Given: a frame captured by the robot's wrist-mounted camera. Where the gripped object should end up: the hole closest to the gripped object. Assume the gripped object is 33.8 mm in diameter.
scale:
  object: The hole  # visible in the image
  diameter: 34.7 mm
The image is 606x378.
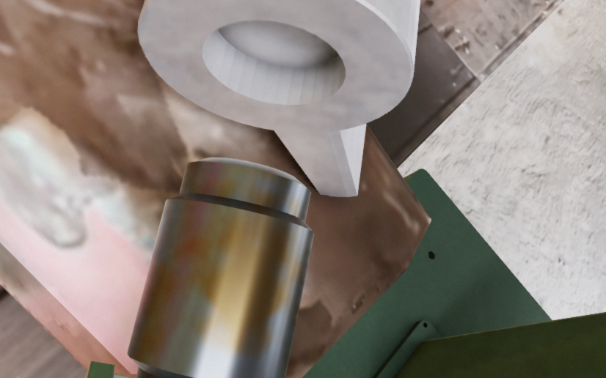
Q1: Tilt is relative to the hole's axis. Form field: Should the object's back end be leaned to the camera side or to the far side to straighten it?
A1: The back end should be leaned 13.5° to the camera side.

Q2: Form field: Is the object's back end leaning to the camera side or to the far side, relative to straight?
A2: The back end leans 13.5° to the far side.

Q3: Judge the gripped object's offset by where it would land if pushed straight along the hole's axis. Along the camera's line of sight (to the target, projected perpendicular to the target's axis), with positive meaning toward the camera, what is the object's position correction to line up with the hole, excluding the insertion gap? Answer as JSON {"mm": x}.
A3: {"mm": 4.8}

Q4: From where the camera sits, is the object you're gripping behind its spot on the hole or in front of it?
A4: Behind
